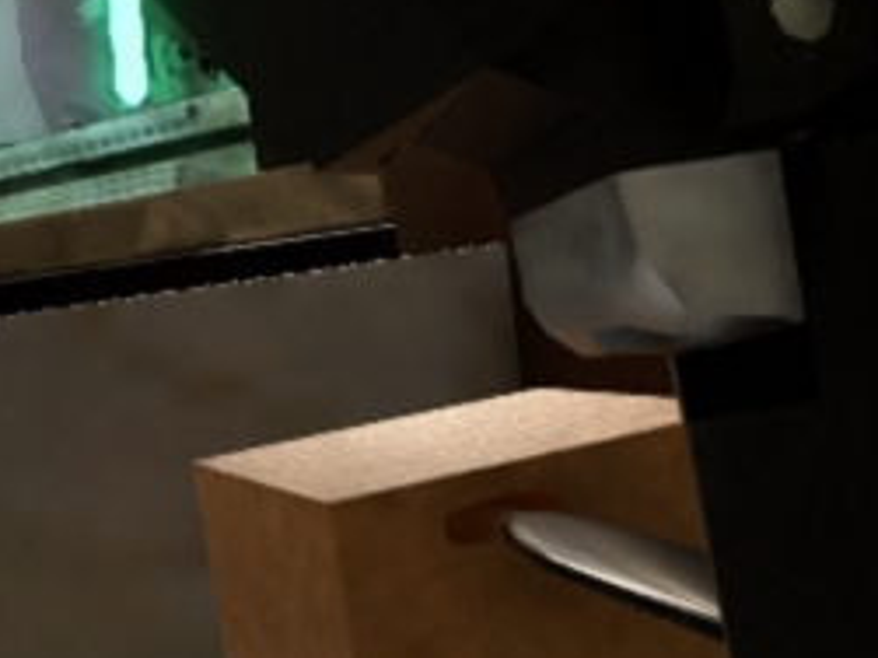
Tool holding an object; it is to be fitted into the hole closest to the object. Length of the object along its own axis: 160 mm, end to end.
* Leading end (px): (521, 523)
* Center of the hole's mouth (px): (503, 518)
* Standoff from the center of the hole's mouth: 5 mm
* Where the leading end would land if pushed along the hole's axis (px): (500, 518)

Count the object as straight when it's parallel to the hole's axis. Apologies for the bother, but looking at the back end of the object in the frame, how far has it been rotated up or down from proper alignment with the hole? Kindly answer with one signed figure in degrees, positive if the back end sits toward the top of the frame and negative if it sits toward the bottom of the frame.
-3°

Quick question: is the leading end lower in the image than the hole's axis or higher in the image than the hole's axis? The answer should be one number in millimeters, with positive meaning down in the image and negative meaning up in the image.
0

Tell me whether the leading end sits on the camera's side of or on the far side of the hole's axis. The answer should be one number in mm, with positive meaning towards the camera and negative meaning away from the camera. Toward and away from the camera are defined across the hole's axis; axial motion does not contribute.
0
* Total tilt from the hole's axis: 3°
